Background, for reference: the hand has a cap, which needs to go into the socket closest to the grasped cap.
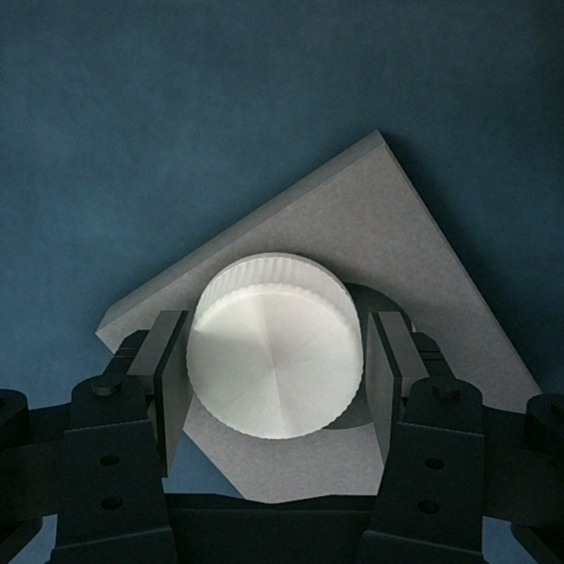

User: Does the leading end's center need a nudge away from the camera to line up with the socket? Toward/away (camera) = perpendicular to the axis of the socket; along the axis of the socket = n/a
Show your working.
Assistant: Leading end at (277, 328), socket at (335, 359)
Gap along the axis ≈ 3.1 mm
Pushed straight in, it lands at (277, 323)
Its miss has a component of 39.7 px toward the camera
Scale that way ≈ 3.41 px/mm
Offset = 39.7 / 3.41 = 11.6 mm
=> yes
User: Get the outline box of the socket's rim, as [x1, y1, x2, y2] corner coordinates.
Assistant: [251, 281, 420, 429]
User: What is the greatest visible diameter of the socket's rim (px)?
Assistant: 169 px
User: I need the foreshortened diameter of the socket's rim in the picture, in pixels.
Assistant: 147 px
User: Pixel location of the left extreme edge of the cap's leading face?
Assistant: (194, 333)
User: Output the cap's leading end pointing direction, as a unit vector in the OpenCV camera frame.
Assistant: [0.02, -0.40, 0.92]
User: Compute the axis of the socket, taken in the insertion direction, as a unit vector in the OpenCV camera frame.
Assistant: [0.01, -0.41, 0.91]
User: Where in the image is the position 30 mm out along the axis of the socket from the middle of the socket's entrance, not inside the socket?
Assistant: (345, 430)
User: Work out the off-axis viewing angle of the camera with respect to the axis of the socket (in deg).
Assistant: 31°
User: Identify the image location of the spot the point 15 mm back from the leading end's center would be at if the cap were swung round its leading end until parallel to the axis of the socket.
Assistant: (276, 359)
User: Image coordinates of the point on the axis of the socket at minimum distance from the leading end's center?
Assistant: (336, 365)
